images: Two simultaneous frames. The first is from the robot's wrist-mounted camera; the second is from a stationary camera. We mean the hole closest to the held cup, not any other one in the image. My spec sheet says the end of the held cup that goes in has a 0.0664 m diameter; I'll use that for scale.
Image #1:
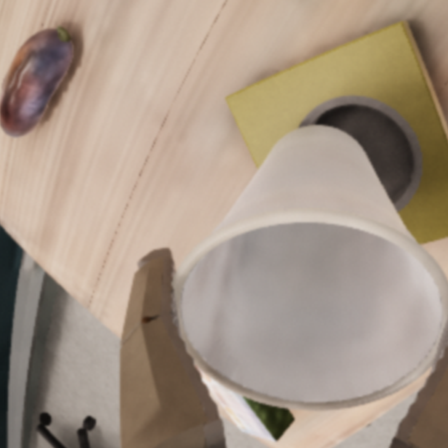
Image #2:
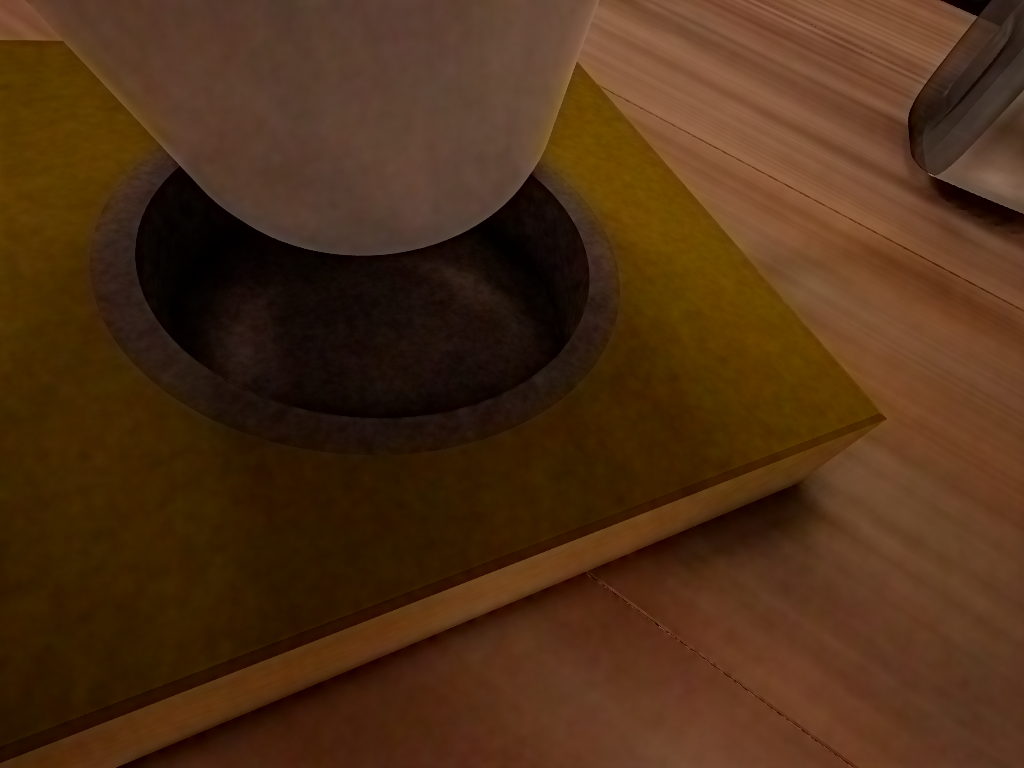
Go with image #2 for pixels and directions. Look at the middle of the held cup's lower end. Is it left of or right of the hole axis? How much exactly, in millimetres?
Left, 2 mm
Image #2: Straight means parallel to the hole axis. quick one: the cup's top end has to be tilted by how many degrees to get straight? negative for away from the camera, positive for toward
-14°
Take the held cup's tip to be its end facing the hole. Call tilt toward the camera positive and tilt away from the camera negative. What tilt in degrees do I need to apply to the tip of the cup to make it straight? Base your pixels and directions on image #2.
+14°
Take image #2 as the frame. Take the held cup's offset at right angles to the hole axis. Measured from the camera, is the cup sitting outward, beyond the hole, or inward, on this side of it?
Outward
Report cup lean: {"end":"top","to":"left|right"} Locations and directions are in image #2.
{"end":"top","to":"left"}
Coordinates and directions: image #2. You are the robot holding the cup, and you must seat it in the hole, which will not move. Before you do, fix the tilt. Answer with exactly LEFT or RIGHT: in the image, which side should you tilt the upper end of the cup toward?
RIGHT
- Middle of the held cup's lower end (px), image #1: [317, 172]
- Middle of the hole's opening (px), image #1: [355, 162]
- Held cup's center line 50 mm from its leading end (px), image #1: [316, 218]
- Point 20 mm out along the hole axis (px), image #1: [348, 173]
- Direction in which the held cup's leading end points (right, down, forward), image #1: [0.01, -0.50, 0.86]
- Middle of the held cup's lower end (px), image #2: [371, 104]
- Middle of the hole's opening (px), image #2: [383, 235]
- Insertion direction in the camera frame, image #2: [-0.20, 0.57, 0.80]
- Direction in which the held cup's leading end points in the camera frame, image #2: [-0.07, 0.35, 0.94]
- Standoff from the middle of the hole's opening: 10 mm
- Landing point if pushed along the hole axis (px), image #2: [370, 157]
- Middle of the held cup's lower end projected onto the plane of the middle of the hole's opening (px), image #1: [322, 166]
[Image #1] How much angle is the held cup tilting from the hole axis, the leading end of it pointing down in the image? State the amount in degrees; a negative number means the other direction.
-7
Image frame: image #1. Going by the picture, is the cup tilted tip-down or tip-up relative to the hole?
tip-up
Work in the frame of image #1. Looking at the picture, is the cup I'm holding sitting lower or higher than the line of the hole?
lower
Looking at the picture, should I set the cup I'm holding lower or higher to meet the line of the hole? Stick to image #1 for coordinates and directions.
higher
